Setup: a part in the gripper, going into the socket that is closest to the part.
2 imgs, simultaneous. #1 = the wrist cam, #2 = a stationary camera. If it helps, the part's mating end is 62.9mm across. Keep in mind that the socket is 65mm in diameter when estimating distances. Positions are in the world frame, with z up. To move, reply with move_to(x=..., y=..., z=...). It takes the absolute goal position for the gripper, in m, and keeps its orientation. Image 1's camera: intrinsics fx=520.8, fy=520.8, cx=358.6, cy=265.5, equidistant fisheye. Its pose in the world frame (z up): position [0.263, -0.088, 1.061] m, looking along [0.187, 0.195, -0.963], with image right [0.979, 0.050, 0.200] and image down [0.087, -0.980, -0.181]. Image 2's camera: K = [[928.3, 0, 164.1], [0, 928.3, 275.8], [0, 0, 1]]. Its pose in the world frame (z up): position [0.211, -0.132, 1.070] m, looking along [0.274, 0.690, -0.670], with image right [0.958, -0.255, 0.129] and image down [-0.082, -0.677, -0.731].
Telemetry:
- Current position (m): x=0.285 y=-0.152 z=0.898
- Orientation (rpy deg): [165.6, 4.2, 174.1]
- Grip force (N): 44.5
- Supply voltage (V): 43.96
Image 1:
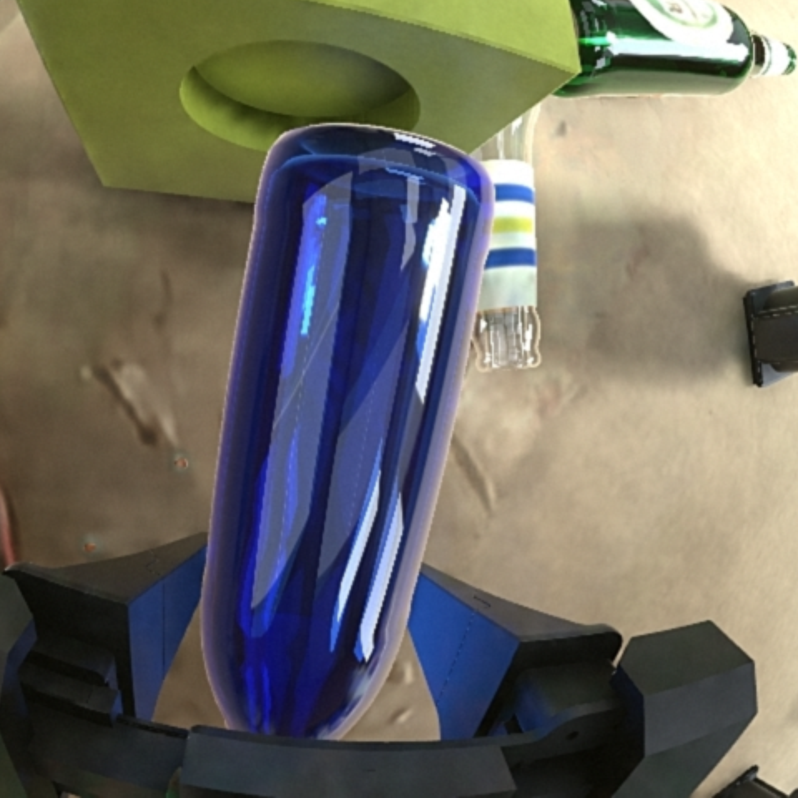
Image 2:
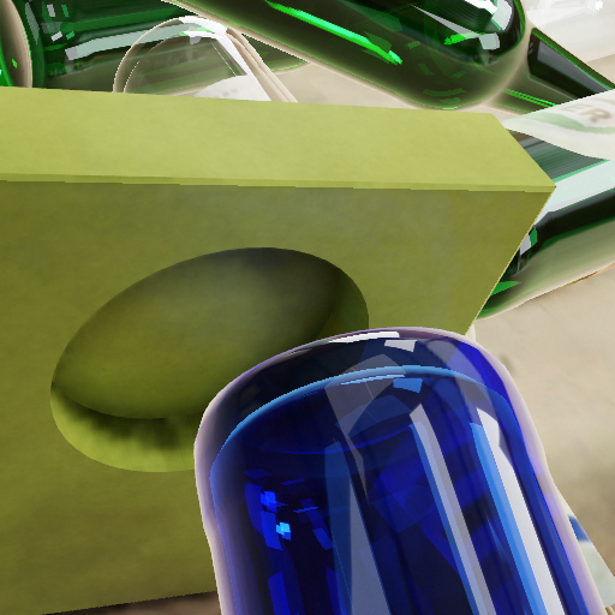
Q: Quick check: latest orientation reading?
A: [165.6, 4.2, 174.1]
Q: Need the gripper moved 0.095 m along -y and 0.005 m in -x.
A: move_to(x=0.280, y=-0.247, z=0.898)
